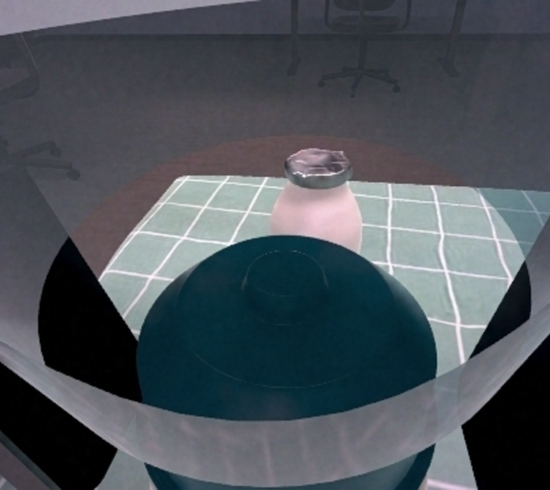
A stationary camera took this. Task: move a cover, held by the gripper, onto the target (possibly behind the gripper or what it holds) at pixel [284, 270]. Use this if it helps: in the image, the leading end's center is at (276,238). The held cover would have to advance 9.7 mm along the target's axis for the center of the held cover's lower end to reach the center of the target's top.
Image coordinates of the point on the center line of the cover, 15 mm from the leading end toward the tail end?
(262,99)
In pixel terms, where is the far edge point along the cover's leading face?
(274,135)
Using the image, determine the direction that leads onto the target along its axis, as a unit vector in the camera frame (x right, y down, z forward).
[0.02, 0.81, 0.59]
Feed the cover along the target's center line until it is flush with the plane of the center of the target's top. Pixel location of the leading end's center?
(278,304)
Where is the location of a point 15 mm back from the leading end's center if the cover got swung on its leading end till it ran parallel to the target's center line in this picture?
(272,92)
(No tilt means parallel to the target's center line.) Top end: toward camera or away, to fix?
away
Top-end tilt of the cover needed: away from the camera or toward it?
The top end needs tilting 5° away from the camera.
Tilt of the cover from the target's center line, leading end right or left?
Right
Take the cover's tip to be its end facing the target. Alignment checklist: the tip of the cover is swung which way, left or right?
right
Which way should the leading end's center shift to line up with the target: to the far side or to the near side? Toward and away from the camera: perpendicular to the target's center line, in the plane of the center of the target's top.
Far side
